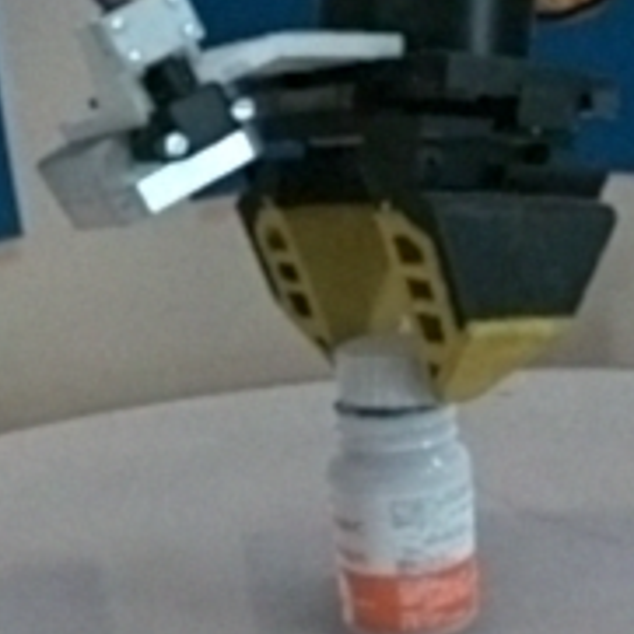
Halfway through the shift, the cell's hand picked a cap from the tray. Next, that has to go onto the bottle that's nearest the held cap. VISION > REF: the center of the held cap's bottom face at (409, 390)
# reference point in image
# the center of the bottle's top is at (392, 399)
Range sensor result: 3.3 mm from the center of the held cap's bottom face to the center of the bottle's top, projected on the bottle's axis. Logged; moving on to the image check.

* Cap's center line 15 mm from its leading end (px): (407, 343)
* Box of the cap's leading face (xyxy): [337, 375, 482, 408]
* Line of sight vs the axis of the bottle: 76°
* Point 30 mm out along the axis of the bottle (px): (385, 306)
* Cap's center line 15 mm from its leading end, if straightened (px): (406, 344)
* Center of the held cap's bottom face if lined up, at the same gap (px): (391, 389)
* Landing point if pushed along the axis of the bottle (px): (410, 400)
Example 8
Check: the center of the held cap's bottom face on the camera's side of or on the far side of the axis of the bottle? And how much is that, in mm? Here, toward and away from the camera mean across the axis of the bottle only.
Unclear from this view: somewhere between 19.0 mm to the camera's side and 0.0 mm. A closer look or another angle would help.
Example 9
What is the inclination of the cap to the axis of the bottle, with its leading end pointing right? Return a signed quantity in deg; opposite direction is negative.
-1
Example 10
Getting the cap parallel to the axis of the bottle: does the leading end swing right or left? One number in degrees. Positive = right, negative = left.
1
